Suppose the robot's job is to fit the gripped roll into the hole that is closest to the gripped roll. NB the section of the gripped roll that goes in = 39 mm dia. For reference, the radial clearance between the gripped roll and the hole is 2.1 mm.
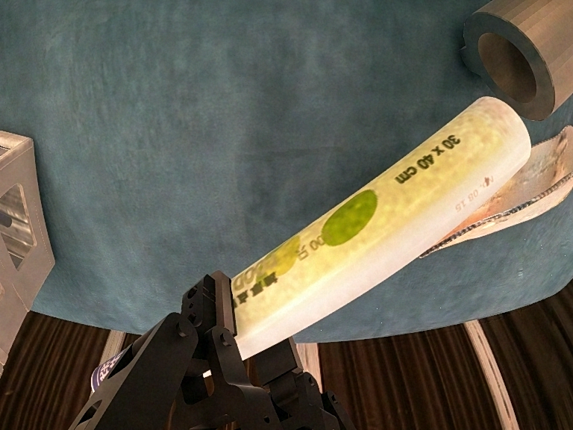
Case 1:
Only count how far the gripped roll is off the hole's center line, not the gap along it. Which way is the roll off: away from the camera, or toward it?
toward

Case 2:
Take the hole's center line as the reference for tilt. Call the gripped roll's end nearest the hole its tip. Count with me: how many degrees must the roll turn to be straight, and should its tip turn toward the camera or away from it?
11 degrees, toward the camera.

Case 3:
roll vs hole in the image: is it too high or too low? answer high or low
low
